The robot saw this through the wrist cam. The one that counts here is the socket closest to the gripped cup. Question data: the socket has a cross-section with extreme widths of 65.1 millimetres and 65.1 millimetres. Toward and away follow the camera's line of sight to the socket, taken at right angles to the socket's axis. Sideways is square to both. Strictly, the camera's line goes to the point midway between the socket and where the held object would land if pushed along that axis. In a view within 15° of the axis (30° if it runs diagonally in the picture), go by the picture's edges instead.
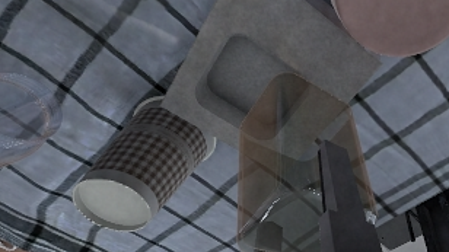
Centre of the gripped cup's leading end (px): (296, 122)
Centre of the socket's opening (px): (251, 92)
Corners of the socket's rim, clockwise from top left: (231, 24), (316, 85), (267, 146), (188, 98)
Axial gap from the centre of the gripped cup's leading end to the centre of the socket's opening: 9.5 mm
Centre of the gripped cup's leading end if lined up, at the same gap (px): (248, 98)
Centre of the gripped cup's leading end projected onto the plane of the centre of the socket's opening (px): (298, 115)

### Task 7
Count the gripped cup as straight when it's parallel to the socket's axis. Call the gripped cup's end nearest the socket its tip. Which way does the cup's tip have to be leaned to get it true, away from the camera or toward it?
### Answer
Away

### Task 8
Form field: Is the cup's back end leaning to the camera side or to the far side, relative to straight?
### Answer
The back end leans 2° to the far side.

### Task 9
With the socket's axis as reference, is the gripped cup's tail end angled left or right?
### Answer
Right

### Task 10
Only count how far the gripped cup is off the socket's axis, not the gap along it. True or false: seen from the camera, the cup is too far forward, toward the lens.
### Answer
False

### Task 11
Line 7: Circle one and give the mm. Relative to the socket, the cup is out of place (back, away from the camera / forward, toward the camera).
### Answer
Back, away from the camera, 3.6 mm
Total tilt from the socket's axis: 12°
